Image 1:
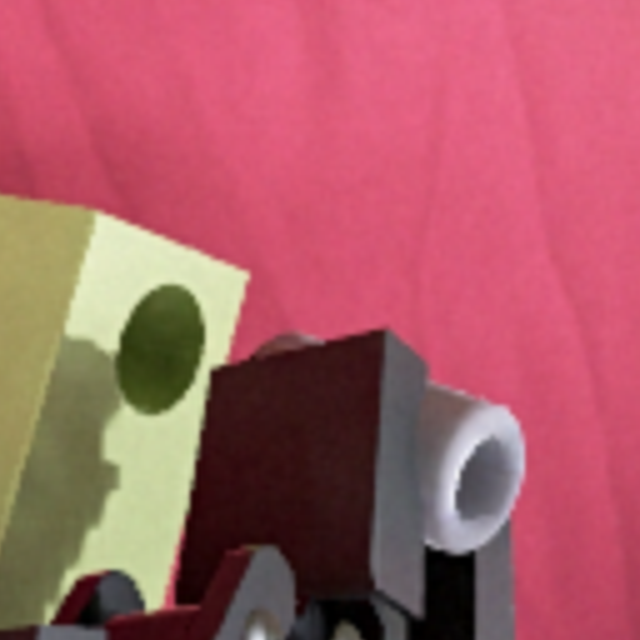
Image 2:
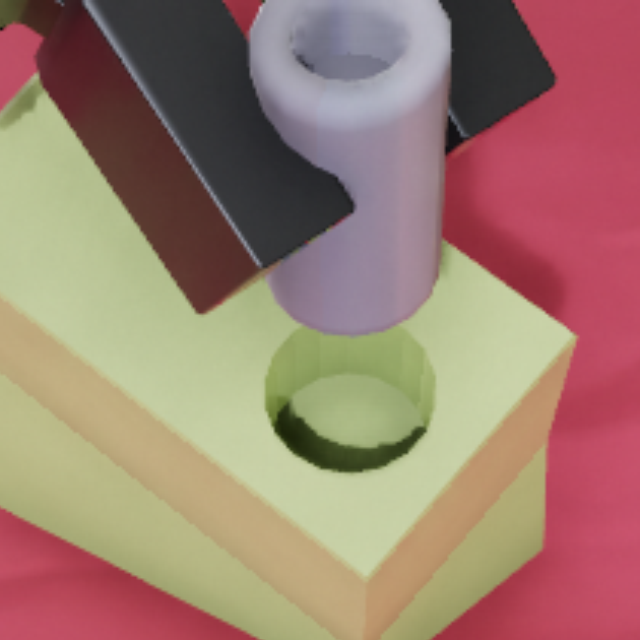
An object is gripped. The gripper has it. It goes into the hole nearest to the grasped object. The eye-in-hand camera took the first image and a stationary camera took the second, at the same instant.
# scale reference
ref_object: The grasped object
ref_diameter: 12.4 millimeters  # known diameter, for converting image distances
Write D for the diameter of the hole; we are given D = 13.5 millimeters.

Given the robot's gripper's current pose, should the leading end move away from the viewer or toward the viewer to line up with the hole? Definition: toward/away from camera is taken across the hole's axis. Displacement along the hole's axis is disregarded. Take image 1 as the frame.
away
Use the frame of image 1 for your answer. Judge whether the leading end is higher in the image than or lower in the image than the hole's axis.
lower
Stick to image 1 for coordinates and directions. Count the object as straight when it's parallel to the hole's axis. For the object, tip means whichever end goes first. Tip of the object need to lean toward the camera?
Yes
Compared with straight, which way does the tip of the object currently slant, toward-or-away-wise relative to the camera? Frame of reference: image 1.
Away from the camera
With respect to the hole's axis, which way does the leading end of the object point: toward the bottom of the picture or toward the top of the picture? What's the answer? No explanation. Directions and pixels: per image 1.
up
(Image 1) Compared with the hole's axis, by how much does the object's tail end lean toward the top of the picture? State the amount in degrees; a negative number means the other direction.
-7.2
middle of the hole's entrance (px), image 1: [162, 349]
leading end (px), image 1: [275, 393]
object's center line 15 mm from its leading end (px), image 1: [394, 444]
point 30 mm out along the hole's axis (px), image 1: [415, 404]
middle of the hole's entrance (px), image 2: [350, 391]
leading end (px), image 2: [352, 269]
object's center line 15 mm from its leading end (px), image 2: [350, 135]
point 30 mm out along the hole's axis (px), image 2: [354, 225]
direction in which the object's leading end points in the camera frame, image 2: [0.12, 0.43, 0.89]
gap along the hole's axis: 16 mm
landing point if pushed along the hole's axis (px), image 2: [350, 355]
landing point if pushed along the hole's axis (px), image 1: [143, 363]
